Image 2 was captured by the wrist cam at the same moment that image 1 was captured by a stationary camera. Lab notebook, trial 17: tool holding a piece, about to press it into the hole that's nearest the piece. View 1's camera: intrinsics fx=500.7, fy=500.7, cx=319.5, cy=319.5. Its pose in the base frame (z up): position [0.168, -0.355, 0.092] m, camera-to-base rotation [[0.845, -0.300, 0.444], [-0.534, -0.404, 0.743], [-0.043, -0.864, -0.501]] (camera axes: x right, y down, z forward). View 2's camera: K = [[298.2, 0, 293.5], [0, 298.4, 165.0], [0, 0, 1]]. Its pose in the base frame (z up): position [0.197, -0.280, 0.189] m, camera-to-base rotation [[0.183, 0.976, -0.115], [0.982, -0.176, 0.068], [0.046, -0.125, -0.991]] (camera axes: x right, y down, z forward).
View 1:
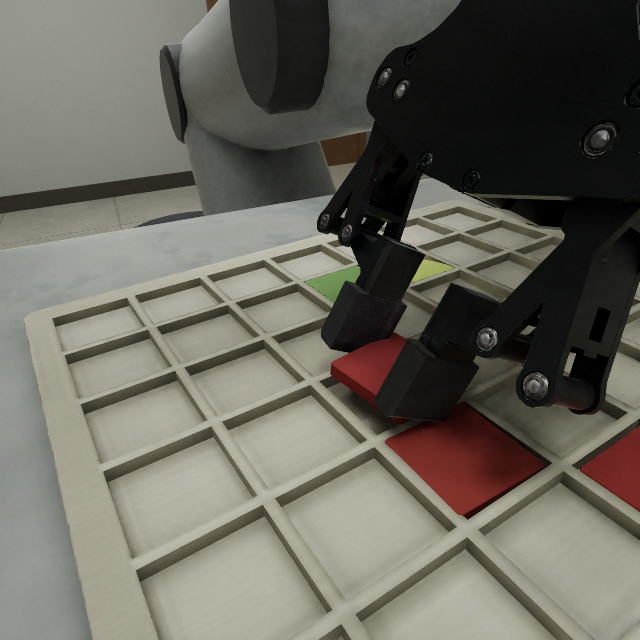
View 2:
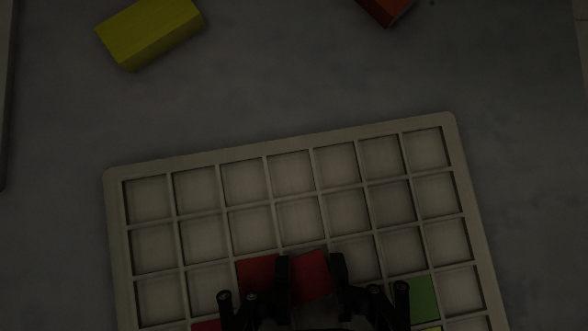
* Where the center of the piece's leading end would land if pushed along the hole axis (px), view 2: (306, 274)
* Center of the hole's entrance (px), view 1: (385, 388)
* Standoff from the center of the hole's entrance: 3.4 mm
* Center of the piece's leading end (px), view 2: (307, 275)
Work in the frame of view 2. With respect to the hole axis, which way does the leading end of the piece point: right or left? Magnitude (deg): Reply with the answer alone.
Right, 3 degrees
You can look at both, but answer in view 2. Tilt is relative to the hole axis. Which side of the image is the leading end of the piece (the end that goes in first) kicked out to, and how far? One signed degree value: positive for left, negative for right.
-3°
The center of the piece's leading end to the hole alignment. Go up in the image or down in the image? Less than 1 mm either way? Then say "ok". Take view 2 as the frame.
Up
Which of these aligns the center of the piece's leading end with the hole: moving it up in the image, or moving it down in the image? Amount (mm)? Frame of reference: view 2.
Up, 2.3 mm
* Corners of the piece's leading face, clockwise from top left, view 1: (328, 373), (391, 341), (463, 384), (401, 425)
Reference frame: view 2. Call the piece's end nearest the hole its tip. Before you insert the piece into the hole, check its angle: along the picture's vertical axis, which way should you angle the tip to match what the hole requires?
Down
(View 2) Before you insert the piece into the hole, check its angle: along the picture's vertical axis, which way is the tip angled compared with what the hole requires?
Up
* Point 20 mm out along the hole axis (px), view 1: (387, 325)
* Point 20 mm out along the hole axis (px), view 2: (312, 278)
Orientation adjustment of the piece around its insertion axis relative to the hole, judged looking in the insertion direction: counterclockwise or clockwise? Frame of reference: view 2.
clockwise
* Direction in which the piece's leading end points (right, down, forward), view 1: [-0.05, 0.86, 0.51]
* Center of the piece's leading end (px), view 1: (395, 378)
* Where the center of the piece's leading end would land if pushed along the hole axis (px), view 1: (395, 388)
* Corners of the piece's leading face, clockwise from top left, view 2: (279, 262), (320, 247), (335, 289), (293, 304)
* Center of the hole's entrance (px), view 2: (309, 270)
